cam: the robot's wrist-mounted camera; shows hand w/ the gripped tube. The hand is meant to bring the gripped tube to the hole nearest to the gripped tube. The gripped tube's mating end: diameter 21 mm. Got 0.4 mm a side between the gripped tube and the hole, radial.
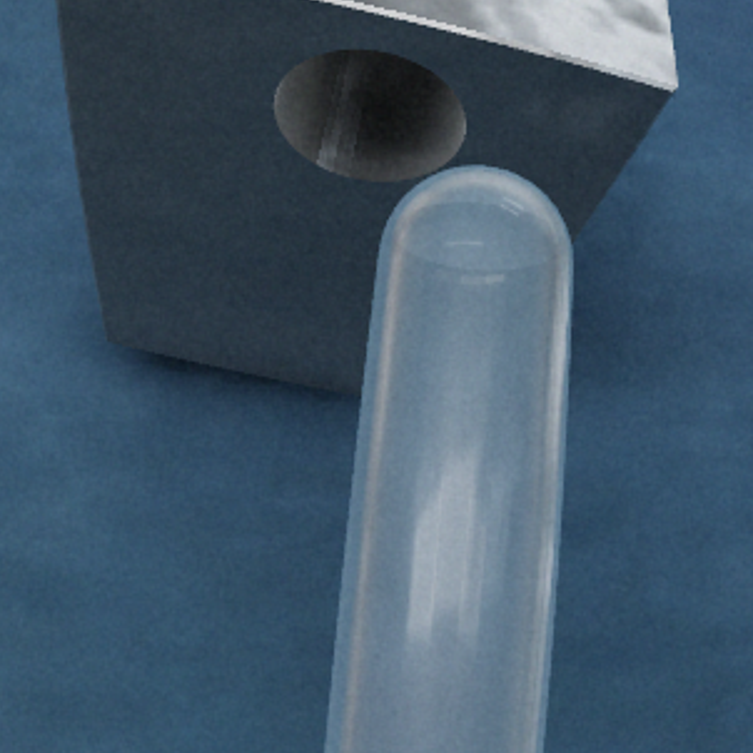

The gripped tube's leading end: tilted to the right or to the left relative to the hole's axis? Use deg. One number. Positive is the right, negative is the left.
-1
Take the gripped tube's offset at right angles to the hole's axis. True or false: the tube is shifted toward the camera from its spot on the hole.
False
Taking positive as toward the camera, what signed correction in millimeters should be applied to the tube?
+2.6 mm
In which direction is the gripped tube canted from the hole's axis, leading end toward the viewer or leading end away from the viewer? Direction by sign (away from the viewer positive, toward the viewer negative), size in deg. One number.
-12
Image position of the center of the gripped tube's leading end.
(482, 176)
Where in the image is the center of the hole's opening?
(369, 120)
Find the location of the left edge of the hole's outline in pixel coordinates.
(273, 108)
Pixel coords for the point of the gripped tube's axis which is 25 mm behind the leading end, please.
(465, 394)
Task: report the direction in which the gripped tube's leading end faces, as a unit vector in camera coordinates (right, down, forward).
[0.09, -0.92, 0.38]
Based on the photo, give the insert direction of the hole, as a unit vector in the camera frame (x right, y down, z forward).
[0.09, -0.82, 0.56]
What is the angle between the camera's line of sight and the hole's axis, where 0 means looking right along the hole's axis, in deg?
48
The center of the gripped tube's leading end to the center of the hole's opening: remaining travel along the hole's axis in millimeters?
3.7 mm
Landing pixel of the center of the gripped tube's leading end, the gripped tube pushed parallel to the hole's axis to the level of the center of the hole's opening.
(484, 151)
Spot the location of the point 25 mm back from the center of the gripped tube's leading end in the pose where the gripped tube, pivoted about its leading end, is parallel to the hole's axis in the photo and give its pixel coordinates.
(465, 376)
